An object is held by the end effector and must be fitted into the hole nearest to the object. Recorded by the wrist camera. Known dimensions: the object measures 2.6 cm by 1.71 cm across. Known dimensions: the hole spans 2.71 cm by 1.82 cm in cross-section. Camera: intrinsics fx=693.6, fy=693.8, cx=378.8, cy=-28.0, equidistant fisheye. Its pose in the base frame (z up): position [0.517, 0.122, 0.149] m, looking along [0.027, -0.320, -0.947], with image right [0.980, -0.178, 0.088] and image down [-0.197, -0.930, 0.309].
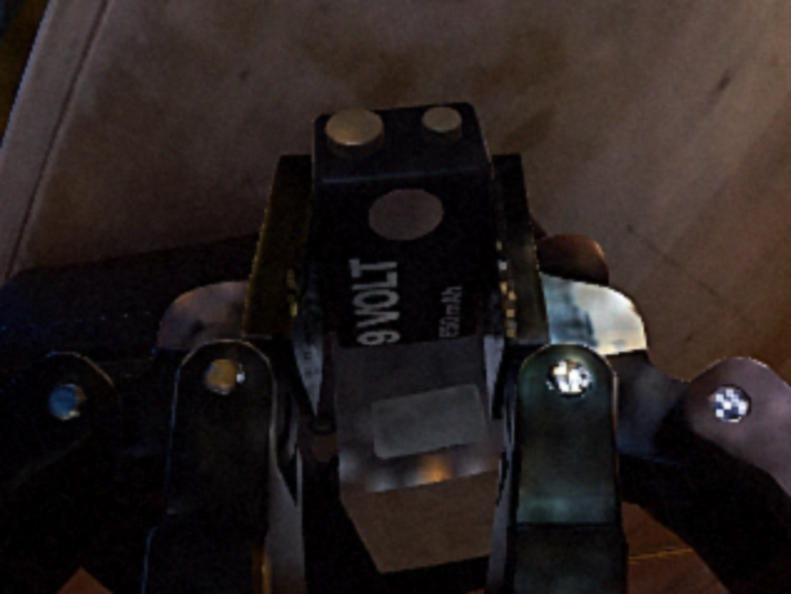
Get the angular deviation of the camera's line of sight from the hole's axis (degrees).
34°
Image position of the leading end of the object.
[403, 311]
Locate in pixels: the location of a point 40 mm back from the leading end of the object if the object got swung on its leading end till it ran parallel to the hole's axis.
[363, 143]
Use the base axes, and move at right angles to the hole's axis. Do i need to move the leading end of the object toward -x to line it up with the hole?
yes
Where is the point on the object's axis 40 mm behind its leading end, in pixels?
[399, 161]
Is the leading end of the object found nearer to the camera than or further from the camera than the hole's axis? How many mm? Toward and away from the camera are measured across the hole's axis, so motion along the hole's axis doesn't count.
nearer, 6.7 mm
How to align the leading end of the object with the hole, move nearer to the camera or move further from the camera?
further
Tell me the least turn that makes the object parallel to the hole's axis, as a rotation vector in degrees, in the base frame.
[-9, 0, 7]
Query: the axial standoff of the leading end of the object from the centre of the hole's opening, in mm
48.7 mm
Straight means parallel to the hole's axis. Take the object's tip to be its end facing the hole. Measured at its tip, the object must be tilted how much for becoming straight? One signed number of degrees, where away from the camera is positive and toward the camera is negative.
-9°
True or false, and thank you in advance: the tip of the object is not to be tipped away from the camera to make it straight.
True
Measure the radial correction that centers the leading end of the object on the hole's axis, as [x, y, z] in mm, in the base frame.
[-1.1, 0.0, -6.7]
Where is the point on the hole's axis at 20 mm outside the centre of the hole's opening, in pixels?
[416, 374]
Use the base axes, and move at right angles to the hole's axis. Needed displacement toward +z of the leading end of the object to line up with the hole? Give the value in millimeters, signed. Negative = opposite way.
-6.7
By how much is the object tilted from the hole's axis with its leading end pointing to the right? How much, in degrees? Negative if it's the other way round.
-7
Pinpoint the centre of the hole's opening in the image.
[427, 420]
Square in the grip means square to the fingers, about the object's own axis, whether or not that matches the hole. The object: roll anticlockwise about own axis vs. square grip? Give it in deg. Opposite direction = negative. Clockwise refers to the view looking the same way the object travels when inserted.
7
